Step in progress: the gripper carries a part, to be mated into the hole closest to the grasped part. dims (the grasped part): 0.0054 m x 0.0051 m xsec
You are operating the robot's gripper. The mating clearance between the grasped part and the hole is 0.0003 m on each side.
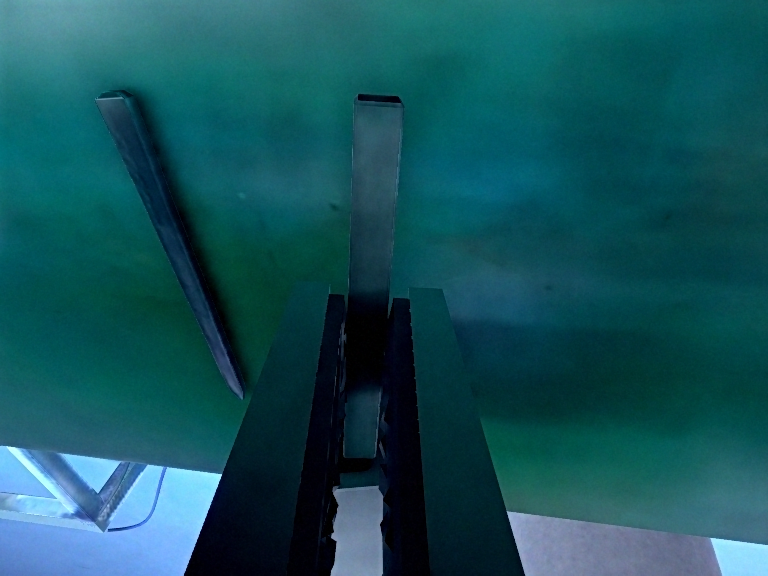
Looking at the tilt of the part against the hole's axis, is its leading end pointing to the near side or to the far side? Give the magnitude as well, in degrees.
3° to the near side
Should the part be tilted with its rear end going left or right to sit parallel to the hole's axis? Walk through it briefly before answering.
Leading end at (359, 445)
50 mm back along its center line: (377, 117)
If it were straight, that would be at (284, 133)
The difference has a component of 97.6 px right
At about 9.82 px/mm, that's 97.6 / 9.82 = 9.9 mm
Its rear end leans asin(9.9 / 50) = 11° that way, so its leading end points left
Answer: left
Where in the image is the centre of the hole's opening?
(349, 451)
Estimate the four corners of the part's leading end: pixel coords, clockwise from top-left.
(343, 432), (375, 432), (376, 459), (342, 459)
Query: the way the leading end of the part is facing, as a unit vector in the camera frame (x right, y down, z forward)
[-0.06, 0.86, 0.50]
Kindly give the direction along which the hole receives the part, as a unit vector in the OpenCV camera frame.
[0.11, 0.80, 0.59]
